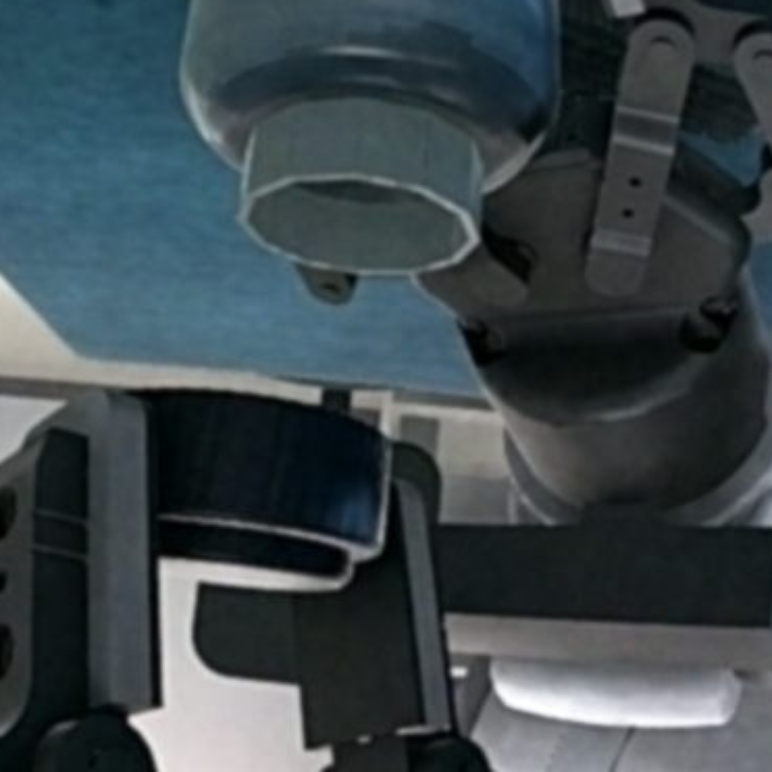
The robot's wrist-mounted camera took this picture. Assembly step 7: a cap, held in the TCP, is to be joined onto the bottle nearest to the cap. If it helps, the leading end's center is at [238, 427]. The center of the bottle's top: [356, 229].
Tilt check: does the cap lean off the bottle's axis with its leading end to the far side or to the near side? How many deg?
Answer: Far side, 1 degree
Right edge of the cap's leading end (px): [390, 446]
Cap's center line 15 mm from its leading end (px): [224, 536]
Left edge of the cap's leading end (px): [88, 409]
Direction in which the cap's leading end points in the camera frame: [0.12, -0.97, 0.20]
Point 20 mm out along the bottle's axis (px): [343, 358]
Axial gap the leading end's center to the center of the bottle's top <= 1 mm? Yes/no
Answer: No
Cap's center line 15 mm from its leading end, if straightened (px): [224, 536]
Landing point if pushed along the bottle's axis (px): [266, 210]
